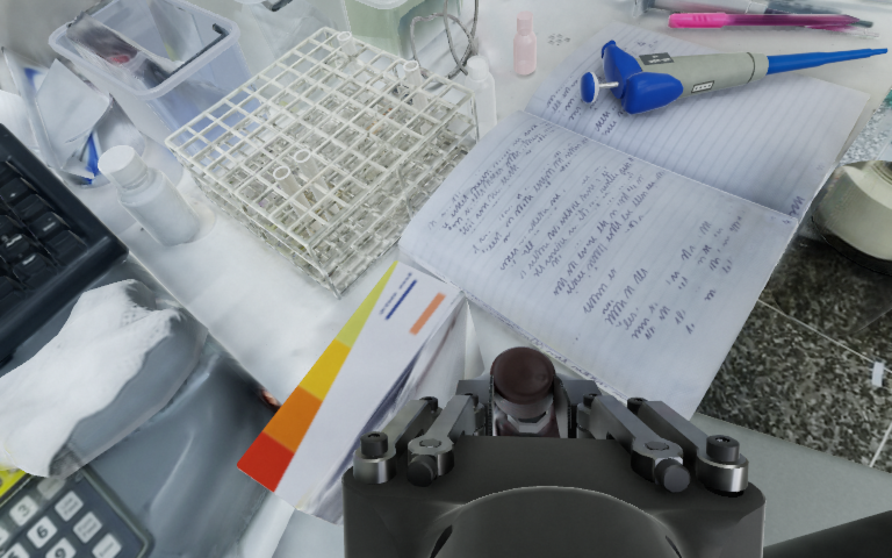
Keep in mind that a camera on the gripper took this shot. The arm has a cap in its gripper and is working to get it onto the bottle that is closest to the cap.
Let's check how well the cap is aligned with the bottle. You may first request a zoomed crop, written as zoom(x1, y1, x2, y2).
zoom(470, 330, 630, 490)
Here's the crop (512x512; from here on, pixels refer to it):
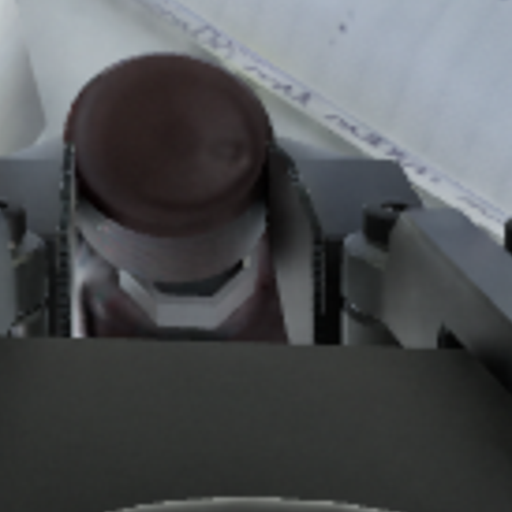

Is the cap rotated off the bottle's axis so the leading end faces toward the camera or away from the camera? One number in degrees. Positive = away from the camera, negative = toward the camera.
-6.9

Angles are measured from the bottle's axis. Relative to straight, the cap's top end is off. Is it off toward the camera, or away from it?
away

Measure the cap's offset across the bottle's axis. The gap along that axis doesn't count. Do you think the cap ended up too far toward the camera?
Yes

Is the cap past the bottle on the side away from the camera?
No
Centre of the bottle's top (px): (188, 237)
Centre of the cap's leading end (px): (169, 190)
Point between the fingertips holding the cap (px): (166, 155)
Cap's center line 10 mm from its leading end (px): (170, 155)
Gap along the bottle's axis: 33 mm
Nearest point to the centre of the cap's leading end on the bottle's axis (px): (189, 157)
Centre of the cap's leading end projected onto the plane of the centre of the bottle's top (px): (170, 267)
